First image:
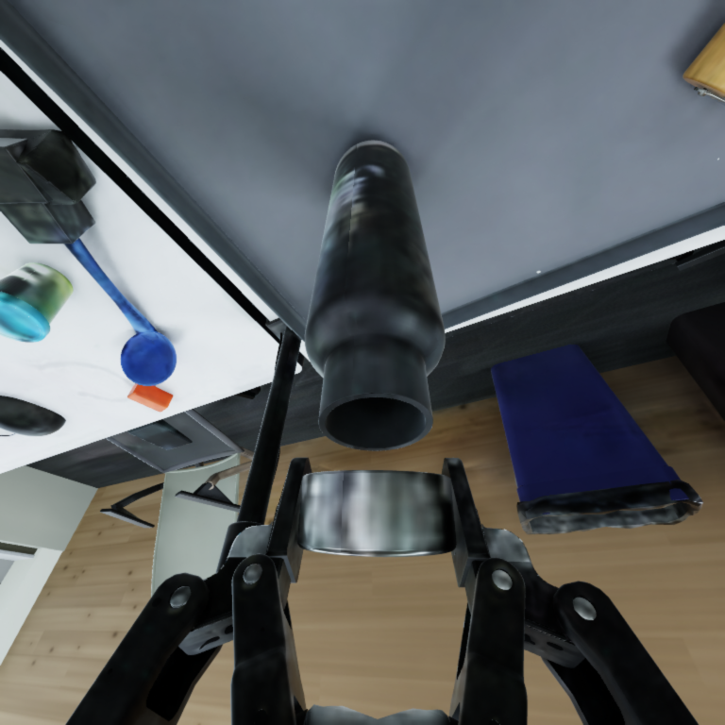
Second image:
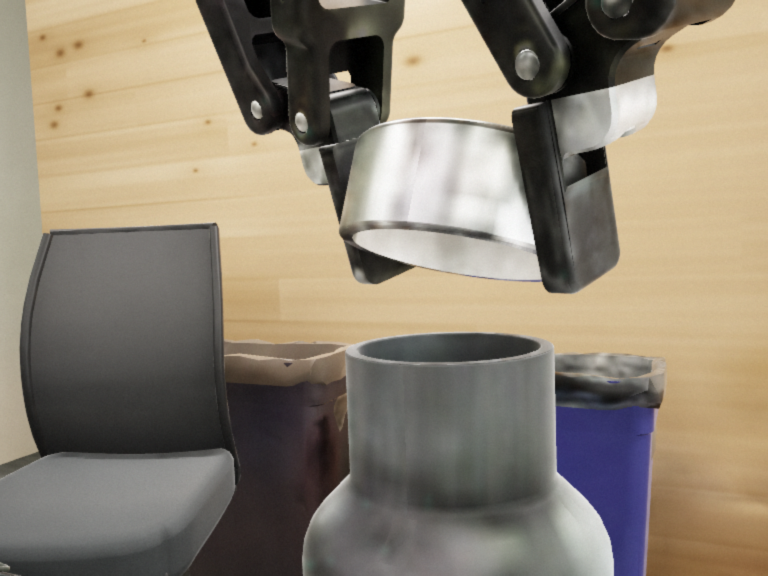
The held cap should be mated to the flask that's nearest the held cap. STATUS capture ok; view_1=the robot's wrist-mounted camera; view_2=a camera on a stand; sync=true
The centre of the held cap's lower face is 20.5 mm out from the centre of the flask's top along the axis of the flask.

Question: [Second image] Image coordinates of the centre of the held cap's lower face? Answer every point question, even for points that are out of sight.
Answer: x=455, y=257

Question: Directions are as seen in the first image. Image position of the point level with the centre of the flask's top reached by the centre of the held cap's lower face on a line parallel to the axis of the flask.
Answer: x=375, y=430

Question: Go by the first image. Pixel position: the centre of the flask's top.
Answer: x=375, y=426

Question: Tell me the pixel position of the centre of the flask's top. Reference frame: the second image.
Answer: x=448, y=345

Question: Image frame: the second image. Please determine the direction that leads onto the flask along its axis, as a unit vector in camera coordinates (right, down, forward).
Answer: [0.04, 1.00, 0.07]

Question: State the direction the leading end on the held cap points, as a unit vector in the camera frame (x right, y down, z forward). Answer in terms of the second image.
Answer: [-0.18, 0.98, -0.11]

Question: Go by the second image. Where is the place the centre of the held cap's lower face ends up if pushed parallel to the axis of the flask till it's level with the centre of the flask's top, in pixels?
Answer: x=458, y=343

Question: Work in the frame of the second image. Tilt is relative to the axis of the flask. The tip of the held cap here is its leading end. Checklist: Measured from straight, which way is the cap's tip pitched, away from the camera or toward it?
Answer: The tip is pitched 12° toward the camera.

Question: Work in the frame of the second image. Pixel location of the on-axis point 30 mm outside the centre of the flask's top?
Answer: x=443, y=216

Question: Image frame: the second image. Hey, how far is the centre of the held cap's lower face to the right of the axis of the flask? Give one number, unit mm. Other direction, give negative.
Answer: 2.5

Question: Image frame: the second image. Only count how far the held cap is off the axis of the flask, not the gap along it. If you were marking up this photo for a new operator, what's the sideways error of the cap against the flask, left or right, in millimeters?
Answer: Right, 2.5 mm

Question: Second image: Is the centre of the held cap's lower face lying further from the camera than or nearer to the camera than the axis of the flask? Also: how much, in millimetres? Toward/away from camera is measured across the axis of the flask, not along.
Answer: 2.5 mm further

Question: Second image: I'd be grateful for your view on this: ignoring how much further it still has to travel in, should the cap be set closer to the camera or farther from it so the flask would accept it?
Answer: closer

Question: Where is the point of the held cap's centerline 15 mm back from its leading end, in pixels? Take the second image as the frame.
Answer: x=466, y=195

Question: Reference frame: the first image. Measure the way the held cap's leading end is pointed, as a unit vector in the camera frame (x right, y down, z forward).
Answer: [0.01, -0.91, 0.41]

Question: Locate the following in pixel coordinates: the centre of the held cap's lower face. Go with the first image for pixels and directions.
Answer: x=376, y=477
